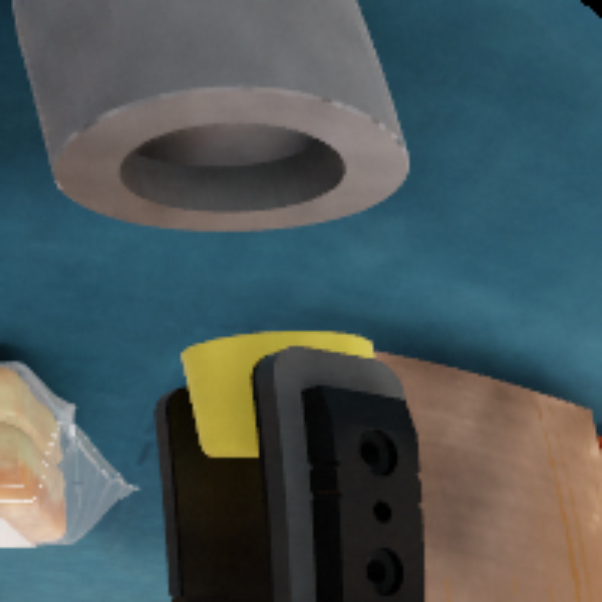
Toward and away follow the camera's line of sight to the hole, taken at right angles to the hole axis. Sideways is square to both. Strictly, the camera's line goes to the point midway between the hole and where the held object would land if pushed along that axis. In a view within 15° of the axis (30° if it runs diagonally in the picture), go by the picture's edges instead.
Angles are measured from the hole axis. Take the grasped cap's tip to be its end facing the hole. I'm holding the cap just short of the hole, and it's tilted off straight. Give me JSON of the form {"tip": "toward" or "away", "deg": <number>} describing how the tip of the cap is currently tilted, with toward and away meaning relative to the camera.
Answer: {"tip": "toward", "deg": 6}

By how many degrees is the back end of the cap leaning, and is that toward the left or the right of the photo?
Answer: 3°, toward the right.

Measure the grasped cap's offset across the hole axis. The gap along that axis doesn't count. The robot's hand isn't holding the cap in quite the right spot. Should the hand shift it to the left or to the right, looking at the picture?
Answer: It should shift it to the left.

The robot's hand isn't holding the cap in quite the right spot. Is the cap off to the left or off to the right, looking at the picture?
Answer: It's off to the right.
